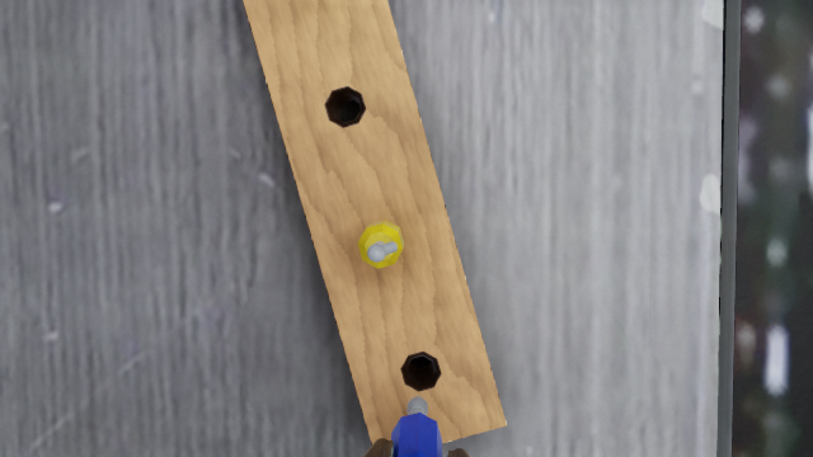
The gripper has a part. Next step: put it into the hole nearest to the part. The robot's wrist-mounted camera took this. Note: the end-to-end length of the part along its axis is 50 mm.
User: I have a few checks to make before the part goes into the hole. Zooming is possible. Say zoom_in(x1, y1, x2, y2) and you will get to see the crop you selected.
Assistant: zoom_in(380, 307, 530, 457)
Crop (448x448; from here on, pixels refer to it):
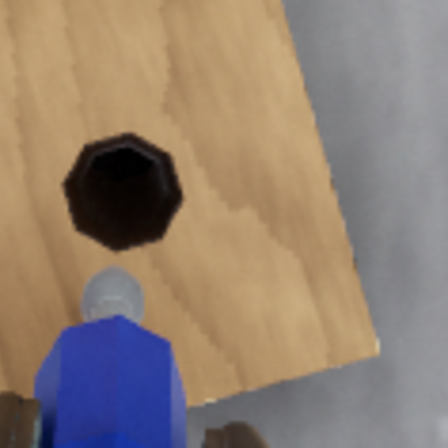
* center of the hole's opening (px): x=123, y=192
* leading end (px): x=113, y=274
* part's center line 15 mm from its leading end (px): x=110, y=368
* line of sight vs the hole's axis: 14 deg
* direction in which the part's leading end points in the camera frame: [0.03, -0.20, 0.98]
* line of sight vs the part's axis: 24 deg
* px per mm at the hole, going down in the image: 12.6
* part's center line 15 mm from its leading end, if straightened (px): x=114, y=337
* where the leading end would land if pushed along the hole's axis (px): x=113, y=218
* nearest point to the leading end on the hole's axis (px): x=124, y=246
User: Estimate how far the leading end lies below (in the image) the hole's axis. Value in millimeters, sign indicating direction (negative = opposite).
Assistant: 2.0
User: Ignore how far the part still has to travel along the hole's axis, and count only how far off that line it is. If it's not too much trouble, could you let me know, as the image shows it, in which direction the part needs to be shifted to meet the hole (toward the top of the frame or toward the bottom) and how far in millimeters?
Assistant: Toward the top of the frame, 2.0 mm
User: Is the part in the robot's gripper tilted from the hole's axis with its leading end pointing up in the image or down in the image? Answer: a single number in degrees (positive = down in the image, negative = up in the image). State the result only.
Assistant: -8
